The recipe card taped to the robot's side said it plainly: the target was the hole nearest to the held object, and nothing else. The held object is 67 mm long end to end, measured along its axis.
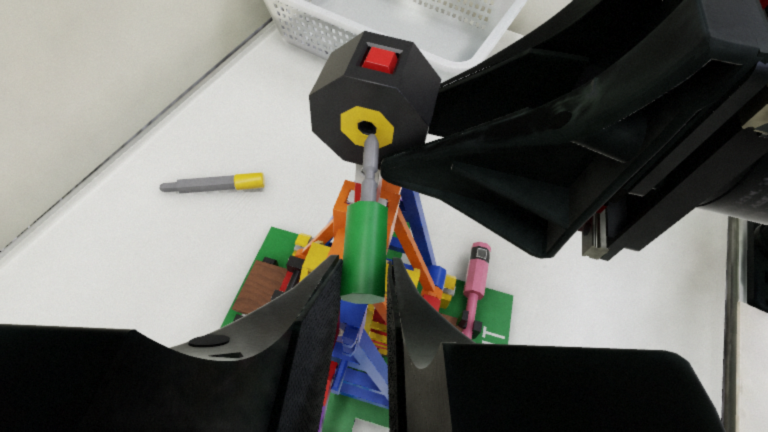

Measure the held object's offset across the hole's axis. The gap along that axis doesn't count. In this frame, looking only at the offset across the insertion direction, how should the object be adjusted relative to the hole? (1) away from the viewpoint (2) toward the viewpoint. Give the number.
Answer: 2
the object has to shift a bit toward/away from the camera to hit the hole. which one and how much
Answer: toward, 0.9 mm
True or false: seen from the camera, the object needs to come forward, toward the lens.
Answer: True
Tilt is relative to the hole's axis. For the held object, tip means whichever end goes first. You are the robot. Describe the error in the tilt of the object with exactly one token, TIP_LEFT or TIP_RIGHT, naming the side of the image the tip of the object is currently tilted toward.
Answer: TIP_LEFT
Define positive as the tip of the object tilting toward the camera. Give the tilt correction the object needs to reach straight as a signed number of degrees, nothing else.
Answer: -6
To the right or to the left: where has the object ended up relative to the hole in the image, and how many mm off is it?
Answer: To the right, 2.9 mm
